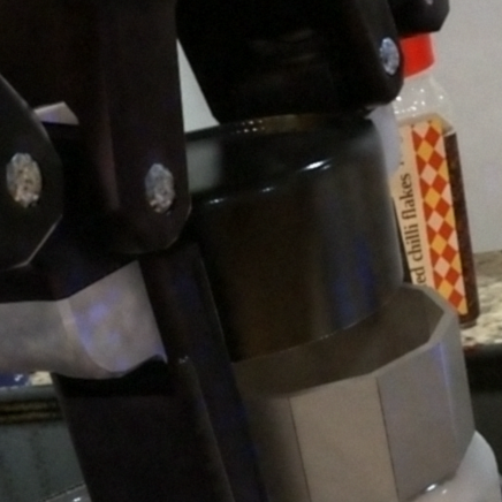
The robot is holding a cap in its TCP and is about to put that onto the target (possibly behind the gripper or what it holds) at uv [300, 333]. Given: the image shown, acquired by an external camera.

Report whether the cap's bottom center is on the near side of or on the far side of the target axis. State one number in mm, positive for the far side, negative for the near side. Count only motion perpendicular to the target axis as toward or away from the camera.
2.4
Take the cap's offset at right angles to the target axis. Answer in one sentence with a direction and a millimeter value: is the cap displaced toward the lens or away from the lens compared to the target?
It is displaced 2.4 mm away from the lens.
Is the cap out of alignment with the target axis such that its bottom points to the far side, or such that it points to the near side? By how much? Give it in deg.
1 degree to the far side
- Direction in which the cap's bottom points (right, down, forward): [0.23, 0.91, 0.34]
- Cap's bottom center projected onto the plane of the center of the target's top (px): (238, 340)
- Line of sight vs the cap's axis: 70 degrees
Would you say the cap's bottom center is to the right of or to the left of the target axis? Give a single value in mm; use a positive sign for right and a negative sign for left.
-8.1
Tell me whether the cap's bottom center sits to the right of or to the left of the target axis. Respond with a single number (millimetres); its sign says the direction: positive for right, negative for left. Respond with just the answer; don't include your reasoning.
-8.1
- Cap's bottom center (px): (231, 308)
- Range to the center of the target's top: 14.6 cm
